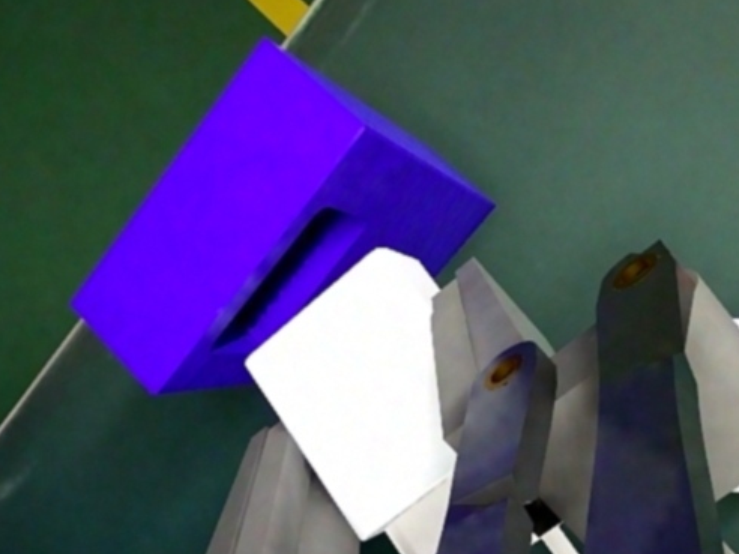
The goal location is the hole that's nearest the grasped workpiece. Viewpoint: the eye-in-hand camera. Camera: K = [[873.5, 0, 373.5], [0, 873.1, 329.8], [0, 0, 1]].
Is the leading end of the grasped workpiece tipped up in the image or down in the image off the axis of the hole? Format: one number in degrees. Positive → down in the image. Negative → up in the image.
-10

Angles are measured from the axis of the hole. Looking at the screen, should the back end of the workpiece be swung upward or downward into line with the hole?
upward

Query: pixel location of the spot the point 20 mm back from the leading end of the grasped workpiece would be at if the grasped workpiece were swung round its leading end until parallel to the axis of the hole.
(400, 375)

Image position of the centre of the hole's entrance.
(291, 284)

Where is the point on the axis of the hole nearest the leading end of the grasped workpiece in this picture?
(321, 314)

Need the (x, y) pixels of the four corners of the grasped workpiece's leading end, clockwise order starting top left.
(237, 363), (379, 243), (419, 258), (293, 364)

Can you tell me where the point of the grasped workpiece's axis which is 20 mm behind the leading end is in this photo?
(387, 387)

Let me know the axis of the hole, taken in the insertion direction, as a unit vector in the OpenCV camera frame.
[-0.69, -0.67, 0.26]

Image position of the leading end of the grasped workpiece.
(332, 309)

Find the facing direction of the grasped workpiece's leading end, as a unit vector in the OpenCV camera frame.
[-0.56, -0.79, 0.25]

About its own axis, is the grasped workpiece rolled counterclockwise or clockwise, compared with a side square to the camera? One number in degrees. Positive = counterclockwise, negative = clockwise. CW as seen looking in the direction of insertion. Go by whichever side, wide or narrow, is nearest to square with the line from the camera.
17

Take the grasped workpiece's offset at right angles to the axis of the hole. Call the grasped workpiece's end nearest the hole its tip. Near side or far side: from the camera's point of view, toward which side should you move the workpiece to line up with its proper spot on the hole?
Near side

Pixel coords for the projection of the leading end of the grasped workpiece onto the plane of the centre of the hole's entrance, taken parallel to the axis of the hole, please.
(302, 280)
